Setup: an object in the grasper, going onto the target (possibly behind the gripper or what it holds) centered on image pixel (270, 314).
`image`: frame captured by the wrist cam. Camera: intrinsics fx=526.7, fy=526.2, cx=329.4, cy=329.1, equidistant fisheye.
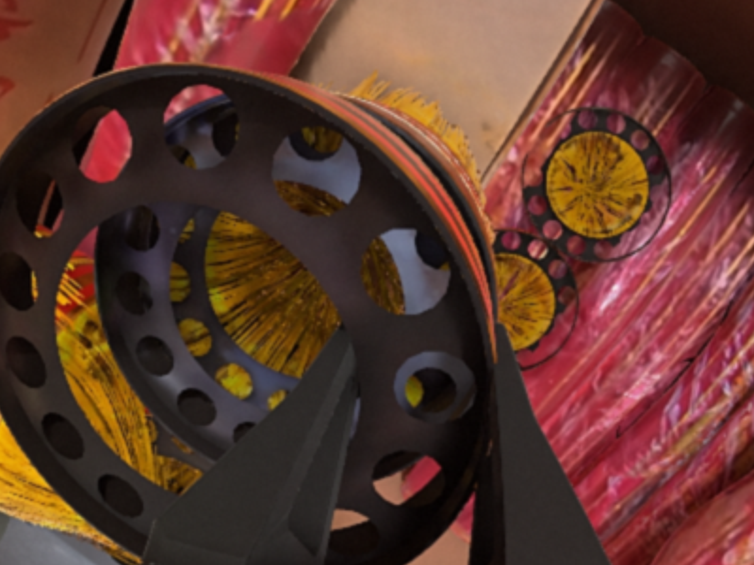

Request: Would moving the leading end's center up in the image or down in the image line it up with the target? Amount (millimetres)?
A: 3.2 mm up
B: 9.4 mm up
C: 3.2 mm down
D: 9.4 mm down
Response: C
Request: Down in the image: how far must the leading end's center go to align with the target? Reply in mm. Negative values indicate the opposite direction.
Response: +3.2
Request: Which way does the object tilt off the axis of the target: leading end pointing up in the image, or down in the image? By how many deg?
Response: Up, 1°
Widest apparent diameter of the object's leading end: 501 px
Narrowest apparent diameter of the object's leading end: 428 px
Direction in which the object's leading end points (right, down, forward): [0.24, -0.39, 0.89]
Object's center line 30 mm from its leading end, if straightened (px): [174, 387]
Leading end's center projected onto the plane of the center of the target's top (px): [260, 306]
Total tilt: 1°
